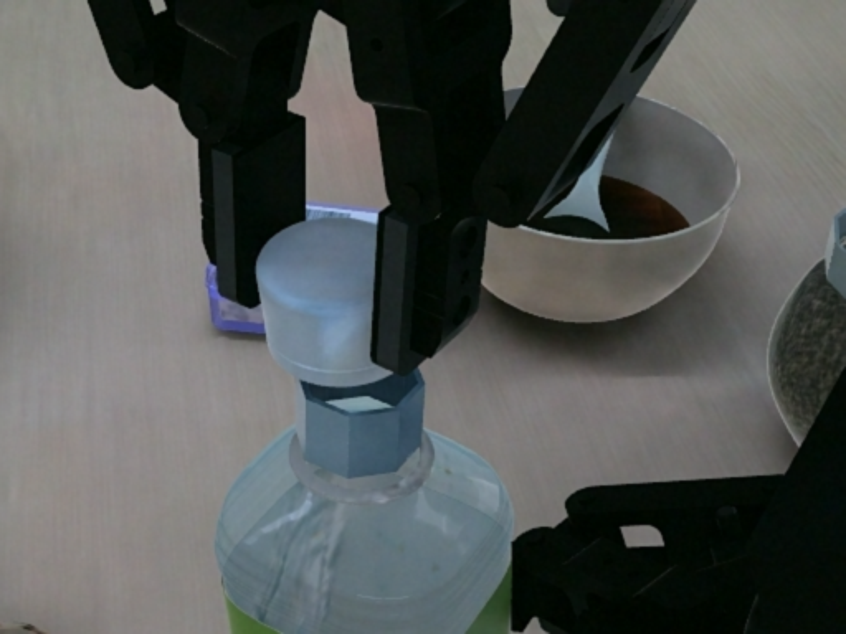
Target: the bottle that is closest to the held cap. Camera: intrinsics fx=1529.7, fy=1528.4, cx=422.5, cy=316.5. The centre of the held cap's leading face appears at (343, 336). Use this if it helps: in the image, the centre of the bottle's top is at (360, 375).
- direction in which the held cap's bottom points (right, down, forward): [0.00, 0.76, 0.65]
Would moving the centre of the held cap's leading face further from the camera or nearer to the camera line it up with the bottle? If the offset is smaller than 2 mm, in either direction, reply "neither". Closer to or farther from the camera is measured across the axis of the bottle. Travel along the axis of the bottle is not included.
nearer
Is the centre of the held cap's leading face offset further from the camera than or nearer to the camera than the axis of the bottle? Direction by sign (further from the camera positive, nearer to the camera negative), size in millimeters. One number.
+5.5
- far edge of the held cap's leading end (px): (344, 288)
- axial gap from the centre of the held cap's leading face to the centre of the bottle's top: 6.1 mm
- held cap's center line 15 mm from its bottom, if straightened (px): (344, 278)
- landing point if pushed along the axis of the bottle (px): (342, 359)
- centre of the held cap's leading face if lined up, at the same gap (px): (361, 352)
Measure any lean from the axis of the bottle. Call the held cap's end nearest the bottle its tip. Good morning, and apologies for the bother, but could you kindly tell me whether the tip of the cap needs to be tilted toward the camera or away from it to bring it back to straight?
Toward
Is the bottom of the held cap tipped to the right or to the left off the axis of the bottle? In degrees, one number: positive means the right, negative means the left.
+3
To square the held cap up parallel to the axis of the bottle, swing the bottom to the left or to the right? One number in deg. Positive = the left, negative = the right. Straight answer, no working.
+3
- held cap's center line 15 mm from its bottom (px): (340, 281)
